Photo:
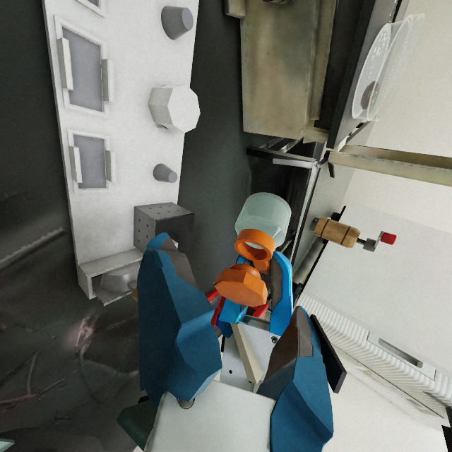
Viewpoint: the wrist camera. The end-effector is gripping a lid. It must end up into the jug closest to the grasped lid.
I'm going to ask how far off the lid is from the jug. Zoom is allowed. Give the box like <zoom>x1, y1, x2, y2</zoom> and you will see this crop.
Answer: <zoom>230, 220, 330, 320</zoom>
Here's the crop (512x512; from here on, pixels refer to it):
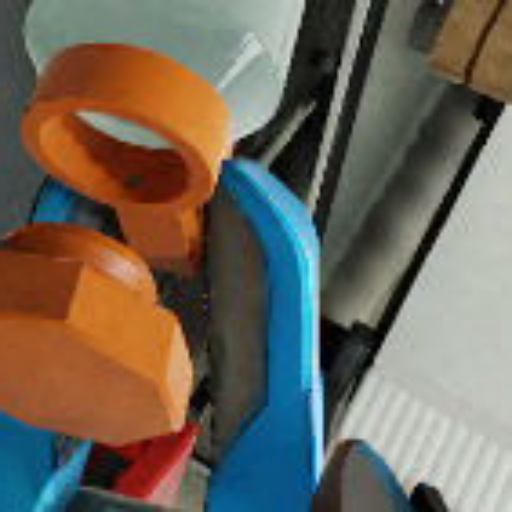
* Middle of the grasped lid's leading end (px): (78, 264)
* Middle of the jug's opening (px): (113, 159)
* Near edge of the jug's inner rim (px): (127, 120)
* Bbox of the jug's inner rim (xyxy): [39, 111, 191, 203]
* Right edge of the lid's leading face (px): (154, 291)
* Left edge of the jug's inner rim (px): (39, 131)
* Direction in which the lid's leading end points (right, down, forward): [0.32, -0.71, 0.62]
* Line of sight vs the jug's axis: 61 deg
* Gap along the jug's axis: 24.3 mm
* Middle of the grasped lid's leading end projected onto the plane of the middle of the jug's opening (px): (117, 155)
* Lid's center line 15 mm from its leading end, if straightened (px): (51, 340)
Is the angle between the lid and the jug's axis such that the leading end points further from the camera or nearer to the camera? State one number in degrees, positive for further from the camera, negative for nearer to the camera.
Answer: 5
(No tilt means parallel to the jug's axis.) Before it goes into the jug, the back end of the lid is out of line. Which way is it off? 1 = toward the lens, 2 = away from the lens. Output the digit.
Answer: 1
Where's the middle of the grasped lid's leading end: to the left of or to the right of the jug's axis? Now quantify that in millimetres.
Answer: Right, 0.5 mm
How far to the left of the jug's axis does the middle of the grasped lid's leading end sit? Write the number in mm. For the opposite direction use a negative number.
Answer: -0.5
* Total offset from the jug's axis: 2.0 mm
